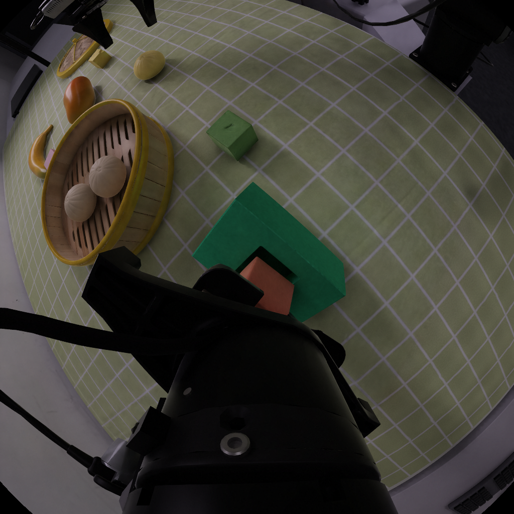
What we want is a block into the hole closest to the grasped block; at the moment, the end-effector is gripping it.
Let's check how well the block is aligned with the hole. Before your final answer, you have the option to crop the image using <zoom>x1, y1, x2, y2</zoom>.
<zoom>200, 240, 330, 370</zoom>
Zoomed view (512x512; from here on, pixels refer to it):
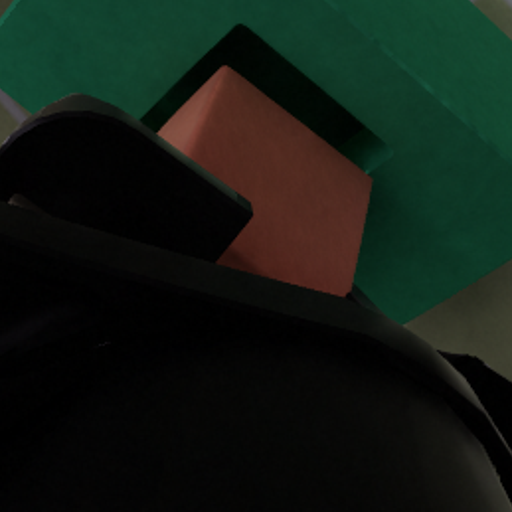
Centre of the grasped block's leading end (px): (242, 176)
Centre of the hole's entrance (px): (253, 145)
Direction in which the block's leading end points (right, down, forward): [0.25, -0.53, 0.81]
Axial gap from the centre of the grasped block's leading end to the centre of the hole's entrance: 1.1 mm
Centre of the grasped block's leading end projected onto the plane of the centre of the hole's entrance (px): (244, 172)
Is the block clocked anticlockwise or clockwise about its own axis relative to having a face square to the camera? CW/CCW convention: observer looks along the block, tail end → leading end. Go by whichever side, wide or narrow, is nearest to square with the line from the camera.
Clockwise
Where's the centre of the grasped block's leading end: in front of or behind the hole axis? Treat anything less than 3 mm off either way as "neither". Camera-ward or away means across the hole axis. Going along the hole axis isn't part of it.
Behind
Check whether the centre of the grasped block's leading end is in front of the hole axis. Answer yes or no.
No
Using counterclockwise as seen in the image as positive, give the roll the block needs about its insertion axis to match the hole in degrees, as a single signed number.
-2
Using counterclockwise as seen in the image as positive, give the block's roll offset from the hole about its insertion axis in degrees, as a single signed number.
2
